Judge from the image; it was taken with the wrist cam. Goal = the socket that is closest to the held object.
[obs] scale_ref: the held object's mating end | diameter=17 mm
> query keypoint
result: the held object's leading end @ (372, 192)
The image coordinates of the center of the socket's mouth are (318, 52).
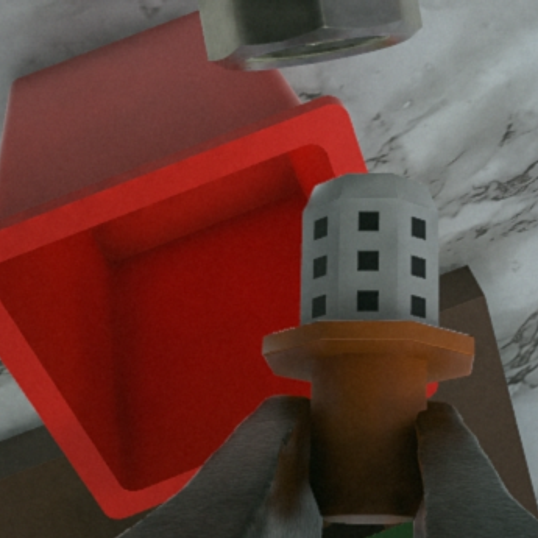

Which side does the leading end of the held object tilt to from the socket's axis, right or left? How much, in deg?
10.1 degrees right
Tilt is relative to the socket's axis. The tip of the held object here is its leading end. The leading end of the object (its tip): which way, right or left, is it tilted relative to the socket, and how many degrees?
Right, 10.1°
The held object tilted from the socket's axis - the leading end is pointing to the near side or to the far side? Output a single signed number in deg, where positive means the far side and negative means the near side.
22.1
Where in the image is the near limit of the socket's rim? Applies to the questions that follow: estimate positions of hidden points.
(315, 43)
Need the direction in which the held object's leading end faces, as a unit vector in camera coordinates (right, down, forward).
[0.01, -0.97, 0.25]
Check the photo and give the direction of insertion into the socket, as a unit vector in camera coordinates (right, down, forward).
[-0.17, -0.98, -0.13]
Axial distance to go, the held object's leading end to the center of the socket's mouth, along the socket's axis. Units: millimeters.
19 mm
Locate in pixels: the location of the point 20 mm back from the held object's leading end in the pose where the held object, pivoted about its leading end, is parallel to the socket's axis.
(398, 343)
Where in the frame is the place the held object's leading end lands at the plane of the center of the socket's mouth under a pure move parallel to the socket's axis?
(346, 46)
